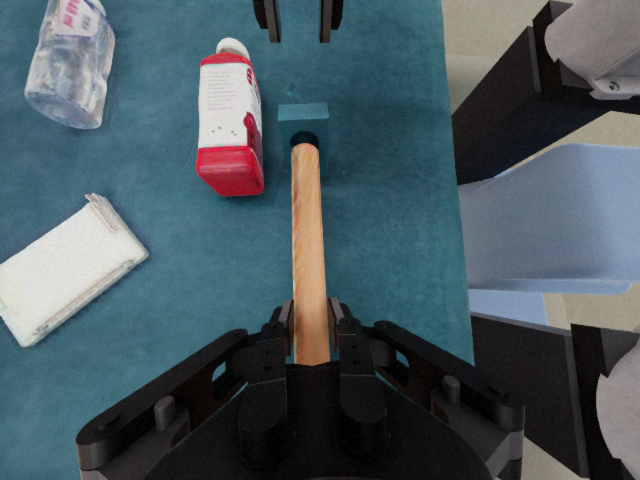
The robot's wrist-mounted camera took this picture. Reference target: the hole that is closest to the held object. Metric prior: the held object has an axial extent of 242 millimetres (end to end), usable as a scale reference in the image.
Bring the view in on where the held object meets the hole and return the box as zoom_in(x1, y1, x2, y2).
zoom_in(240, 80, 400, 240)
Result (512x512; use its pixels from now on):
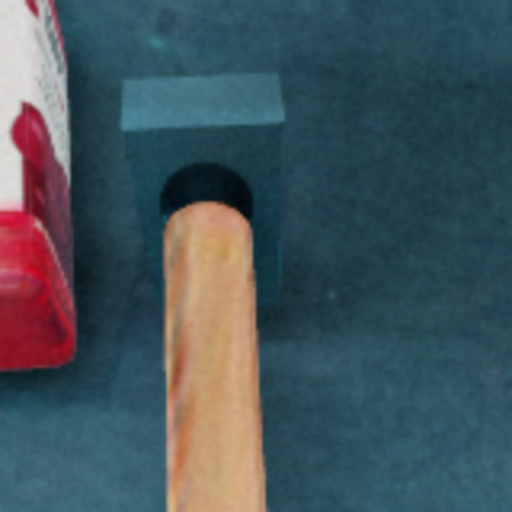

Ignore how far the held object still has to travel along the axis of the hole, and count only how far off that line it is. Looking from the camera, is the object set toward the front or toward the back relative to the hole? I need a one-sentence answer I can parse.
It is set toward the front.

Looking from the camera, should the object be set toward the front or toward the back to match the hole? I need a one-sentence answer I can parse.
It should be set toward the back.

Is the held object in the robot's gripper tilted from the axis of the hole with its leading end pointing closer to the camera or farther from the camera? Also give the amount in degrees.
12 degrees closer

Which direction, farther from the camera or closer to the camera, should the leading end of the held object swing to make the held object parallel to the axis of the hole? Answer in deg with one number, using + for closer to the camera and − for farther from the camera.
-12

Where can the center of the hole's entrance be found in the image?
(206,206)

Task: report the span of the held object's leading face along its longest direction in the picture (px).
85

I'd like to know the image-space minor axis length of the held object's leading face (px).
59

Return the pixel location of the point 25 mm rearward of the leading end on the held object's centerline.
(210,303)

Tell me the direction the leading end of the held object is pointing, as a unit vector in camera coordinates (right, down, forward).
[-0.05, -0.96, 0.27]

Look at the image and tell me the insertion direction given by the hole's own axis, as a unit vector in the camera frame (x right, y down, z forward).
[-0.06, -0.89, 0.45]

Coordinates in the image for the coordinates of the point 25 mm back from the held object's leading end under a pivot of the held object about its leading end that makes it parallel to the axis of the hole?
(210,291)

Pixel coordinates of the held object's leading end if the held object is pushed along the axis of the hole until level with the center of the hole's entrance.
(206,202)

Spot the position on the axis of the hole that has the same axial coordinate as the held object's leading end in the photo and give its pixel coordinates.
(207,236)
